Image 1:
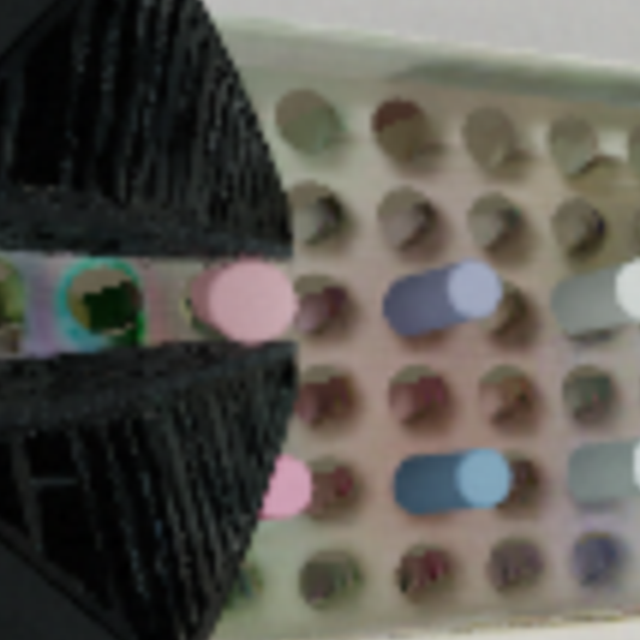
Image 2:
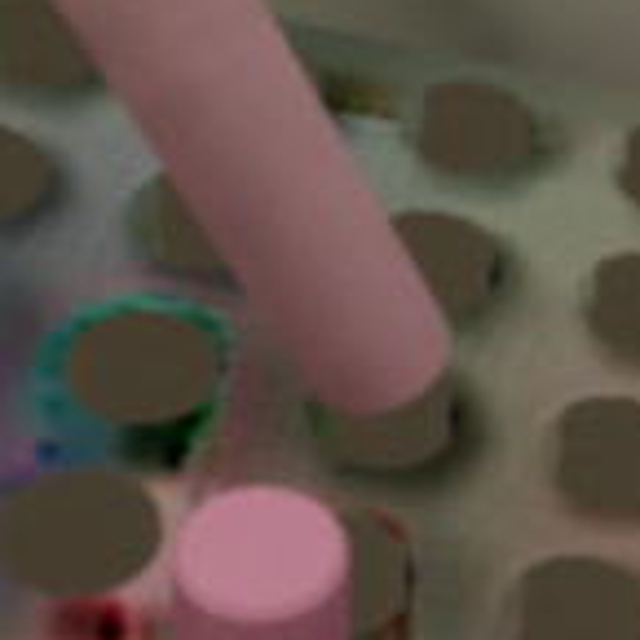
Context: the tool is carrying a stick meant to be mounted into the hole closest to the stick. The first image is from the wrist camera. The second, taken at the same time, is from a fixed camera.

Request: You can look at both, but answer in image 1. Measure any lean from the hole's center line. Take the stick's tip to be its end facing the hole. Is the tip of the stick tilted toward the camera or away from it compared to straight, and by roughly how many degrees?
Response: Away from the camera, 21°
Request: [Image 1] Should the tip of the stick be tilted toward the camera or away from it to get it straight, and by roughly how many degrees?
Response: Toward the camera, 21°
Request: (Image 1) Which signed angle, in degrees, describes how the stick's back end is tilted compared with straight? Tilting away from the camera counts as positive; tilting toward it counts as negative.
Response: -21°
